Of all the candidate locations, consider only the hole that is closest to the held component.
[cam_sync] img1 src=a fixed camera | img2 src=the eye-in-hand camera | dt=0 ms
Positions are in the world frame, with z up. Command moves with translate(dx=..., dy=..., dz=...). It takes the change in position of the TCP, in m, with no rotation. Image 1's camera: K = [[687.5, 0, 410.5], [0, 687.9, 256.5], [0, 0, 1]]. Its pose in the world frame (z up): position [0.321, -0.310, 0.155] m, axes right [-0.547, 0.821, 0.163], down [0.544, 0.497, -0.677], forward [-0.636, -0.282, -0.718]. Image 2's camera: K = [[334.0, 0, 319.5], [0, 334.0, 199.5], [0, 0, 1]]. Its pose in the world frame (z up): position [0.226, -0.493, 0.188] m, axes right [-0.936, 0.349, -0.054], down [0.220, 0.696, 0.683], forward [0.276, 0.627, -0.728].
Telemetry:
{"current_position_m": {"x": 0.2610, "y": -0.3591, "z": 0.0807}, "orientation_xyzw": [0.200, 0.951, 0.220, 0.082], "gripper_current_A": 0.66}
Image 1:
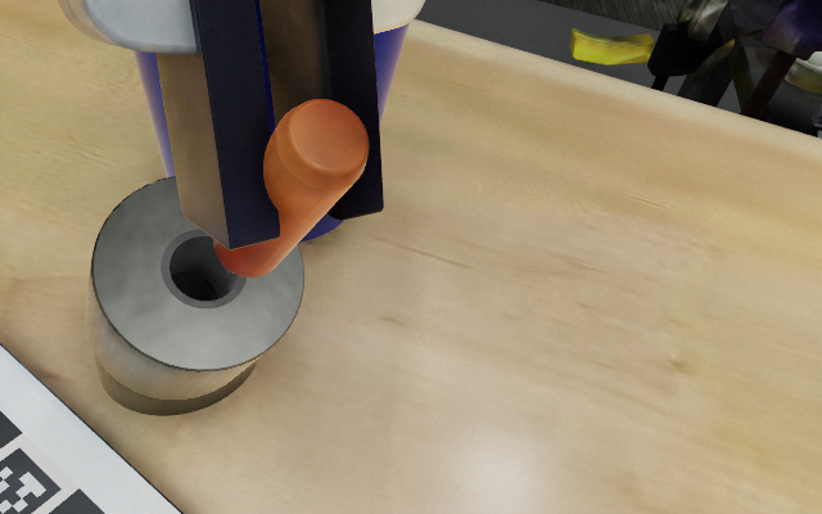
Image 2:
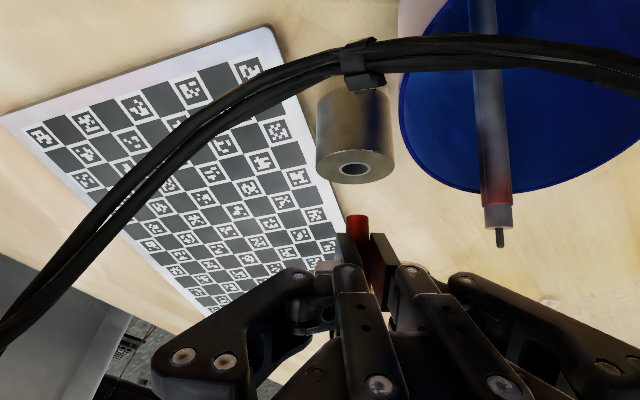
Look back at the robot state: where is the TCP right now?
{"x": 0.2610, "y": -0.3591, "z": 0.0807}
